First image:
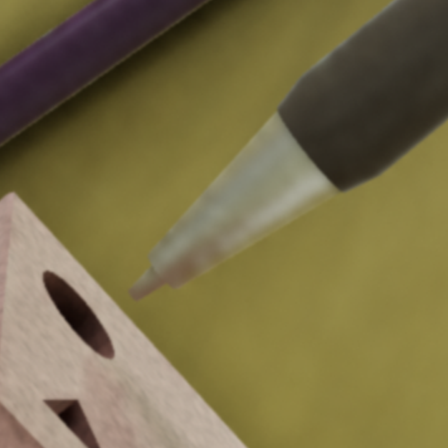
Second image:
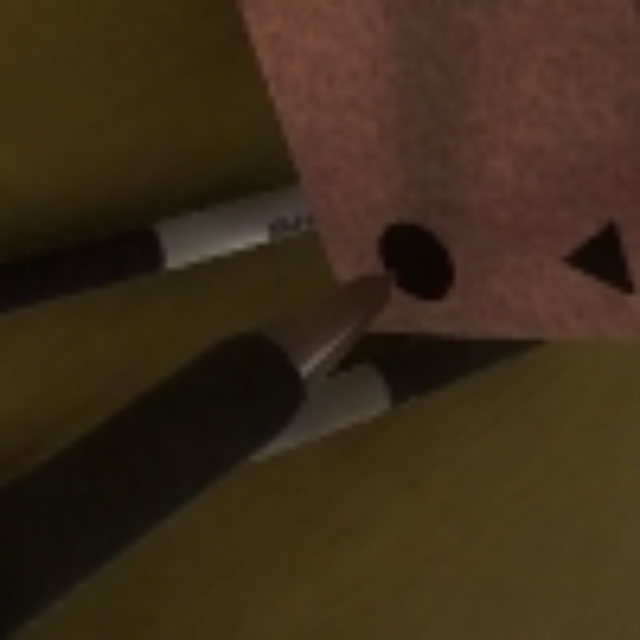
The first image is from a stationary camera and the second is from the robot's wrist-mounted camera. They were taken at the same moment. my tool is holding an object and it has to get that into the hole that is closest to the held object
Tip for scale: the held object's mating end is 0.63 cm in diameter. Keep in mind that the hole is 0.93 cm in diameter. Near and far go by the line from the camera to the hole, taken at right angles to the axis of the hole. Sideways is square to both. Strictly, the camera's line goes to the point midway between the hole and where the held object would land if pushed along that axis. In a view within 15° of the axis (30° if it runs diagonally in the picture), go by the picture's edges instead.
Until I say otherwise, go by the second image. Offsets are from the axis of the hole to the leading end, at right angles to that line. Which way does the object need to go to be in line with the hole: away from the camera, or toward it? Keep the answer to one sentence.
It needs to go away from the camera.
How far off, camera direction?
1.8 mm too close to the camera.
